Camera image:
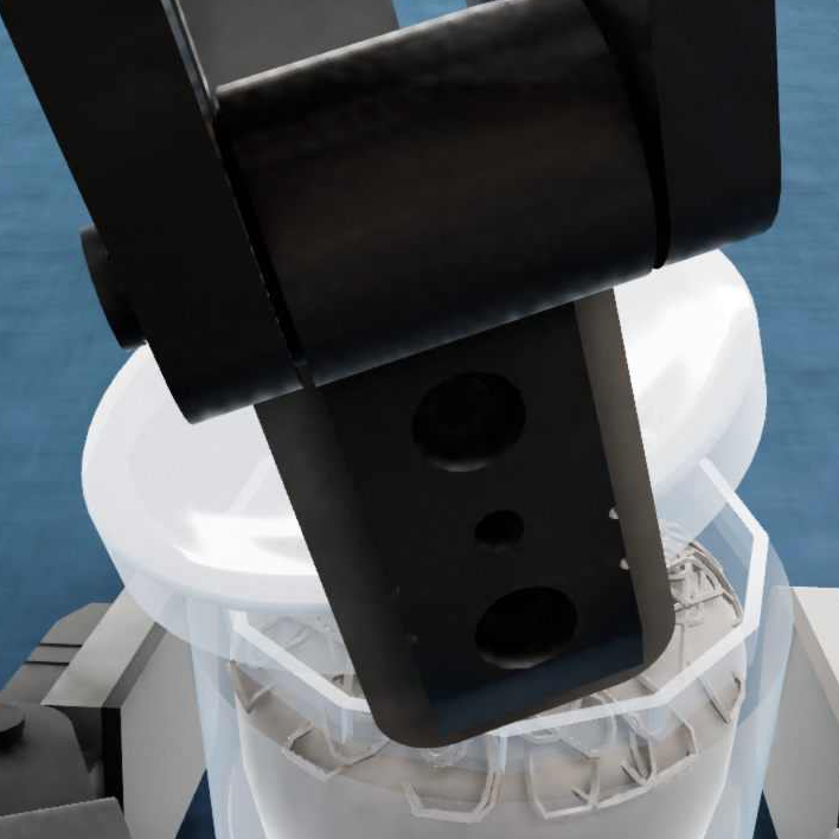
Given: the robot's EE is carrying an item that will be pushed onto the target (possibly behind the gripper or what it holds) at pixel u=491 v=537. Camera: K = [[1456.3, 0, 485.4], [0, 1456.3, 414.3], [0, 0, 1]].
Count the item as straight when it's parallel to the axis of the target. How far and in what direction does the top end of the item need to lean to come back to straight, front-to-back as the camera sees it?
4.1° away from the camera

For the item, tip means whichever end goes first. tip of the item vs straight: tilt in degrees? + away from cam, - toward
+4.1°

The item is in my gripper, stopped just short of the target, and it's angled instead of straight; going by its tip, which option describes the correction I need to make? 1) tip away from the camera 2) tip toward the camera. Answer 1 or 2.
2

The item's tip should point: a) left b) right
a

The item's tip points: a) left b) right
b

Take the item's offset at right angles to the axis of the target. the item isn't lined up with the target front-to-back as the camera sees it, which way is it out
forward, toward the camera

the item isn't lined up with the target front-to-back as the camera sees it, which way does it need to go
back, away from the camera

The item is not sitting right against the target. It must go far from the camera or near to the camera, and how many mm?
Far from the camera, by 1.9 mm.

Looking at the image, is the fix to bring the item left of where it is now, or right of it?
The fix is to bring it right.

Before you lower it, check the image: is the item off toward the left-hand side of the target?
Yes
